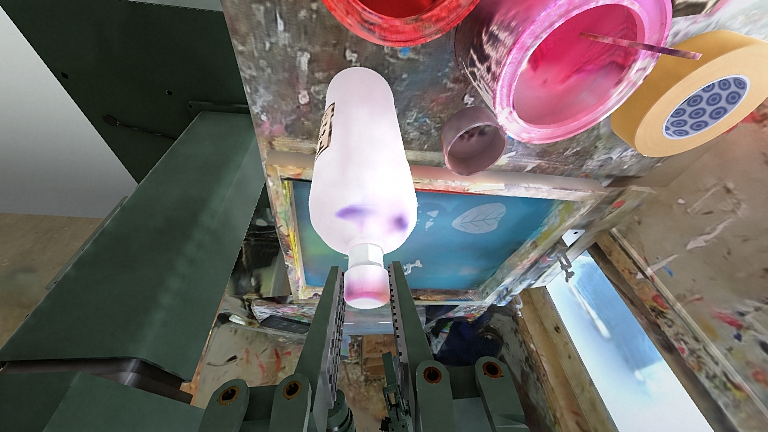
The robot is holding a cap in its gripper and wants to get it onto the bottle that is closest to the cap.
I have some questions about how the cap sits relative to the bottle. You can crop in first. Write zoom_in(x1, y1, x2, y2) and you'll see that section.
zoom_in(310, 230, 410, 330)
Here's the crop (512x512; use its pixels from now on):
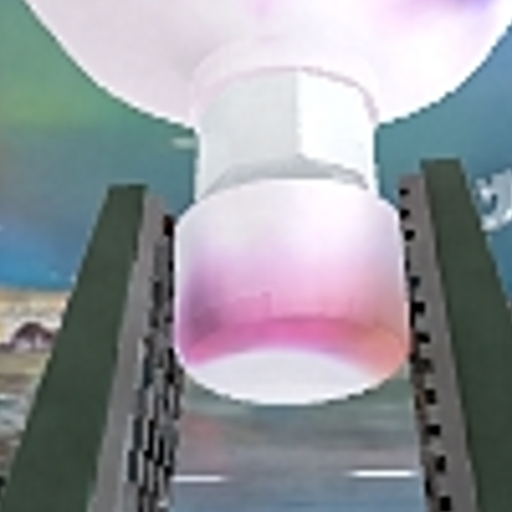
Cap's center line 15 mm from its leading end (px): [294, 354]
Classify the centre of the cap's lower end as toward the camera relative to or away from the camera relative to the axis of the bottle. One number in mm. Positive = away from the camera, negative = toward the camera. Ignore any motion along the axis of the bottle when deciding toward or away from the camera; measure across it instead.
-2
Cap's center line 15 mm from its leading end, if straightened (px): [292, 355]
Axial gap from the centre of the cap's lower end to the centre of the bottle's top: 5 mm
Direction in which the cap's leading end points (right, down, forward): [-0.08, -0.74, 0.66]
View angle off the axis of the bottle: 60°
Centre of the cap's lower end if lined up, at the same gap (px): [288, 242]
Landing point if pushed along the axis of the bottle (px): [289, 196]
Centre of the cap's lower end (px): [290, 236]
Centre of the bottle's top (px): [287, 203]
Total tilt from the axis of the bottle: 1°
